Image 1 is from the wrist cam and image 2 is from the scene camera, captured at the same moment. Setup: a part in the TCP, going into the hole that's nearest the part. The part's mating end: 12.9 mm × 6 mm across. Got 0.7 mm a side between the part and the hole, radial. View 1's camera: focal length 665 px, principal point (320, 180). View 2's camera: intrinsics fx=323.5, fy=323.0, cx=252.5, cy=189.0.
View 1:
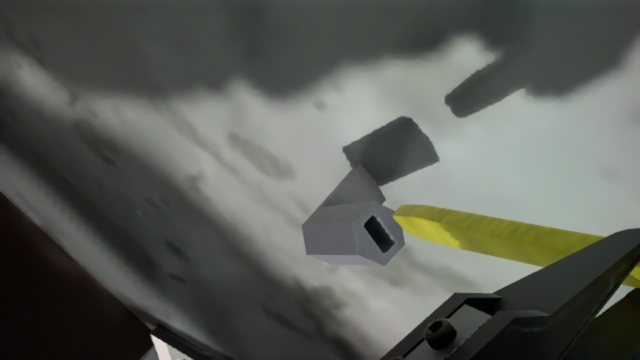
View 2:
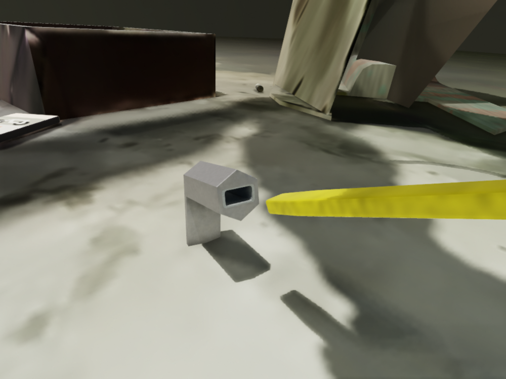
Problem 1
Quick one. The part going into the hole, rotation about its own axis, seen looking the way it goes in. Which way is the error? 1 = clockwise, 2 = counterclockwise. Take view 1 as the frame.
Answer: 2
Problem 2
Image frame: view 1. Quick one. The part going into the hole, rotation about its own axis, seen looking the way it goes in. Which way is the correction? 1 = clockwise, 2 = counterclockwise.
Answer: 1
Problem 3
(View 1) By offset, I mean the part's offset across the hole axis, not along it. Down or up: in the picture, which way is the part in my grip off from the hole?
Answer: up
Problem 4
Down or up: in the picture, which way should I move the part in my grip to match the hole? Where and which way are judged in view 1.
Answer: down
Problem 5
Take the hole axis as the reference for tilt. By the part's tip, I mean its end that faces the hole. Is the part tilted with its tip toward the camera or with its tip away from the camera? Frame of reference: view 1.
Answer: It's tilted 10° with its tip away from the camera.
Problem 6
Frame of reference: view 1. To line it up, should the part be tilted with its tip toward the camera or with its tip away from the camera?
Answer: Tilt it 10° with its tip toward the camera.
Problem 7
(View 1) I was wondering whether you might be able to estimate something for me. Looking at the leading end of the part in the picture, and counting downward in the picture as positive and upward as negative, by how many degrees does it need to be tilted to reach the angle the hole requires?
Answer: +7°
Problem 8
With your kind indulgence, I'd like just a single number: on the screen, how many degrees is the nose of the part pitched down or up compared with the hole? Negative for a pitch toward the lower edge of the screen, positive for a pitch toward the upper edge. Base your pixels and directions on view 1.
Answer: +7°
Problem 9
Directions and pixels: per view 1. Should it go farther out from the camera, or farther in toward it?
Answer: Farther out from the camera, 3 mm.
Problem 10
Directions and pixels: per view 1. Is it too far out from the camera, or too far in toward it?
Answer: Too far in toward the camera, 3 mm.
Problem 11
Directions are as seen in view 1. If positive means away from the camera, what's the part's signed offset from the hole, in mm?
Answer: -3 mm
